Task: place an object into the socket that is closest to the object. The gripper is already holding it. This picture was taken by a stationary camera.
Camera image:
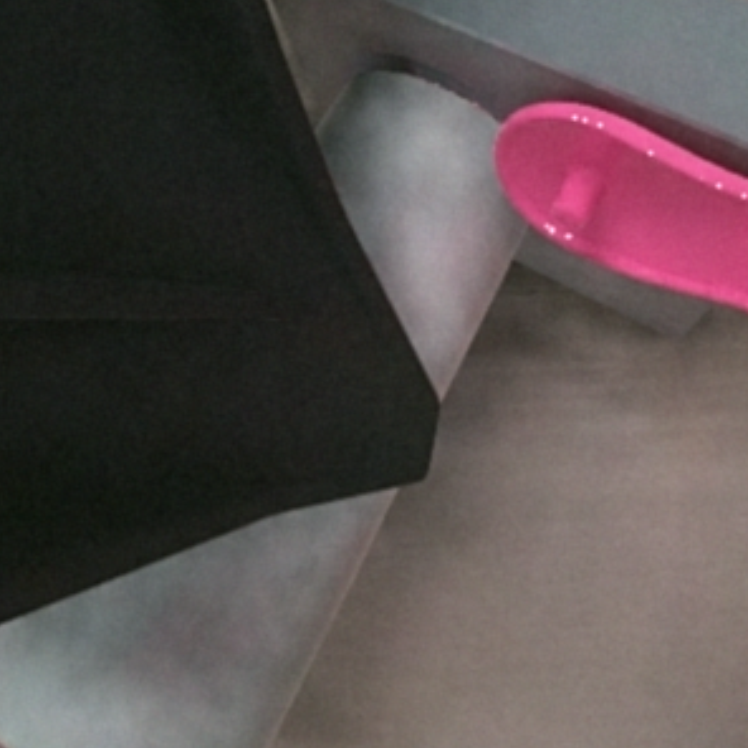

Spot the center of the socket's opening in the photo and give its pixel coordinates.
(440, 134)
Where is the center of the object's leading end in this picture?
(445, 141)
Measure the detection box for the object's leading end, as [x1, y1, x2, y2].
[347, 66, 547, 204]
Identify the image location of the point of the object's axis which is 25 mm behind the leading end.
(380, 252)
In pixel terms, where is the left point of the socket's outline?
(342, 71)
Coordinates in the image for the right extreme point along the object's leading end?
(539, 198)
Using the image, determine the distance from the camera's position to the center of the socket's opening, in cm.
13.5 cm
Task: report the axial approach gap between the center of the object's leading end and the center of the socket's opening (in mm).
1.4
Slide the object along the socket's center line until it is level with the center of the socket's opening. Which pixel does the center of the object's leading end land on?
(448, 136)
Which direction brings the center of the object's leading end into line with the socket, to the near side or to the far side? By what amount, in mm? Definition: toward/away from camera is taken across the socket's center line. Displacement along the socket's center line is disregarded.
1.5 mm to the far side
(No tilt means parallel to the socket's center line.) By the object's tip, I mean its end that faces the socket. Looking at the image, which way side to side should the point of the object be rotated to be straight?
Right
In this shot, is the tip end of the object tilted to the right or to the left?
It's tilted to the left.
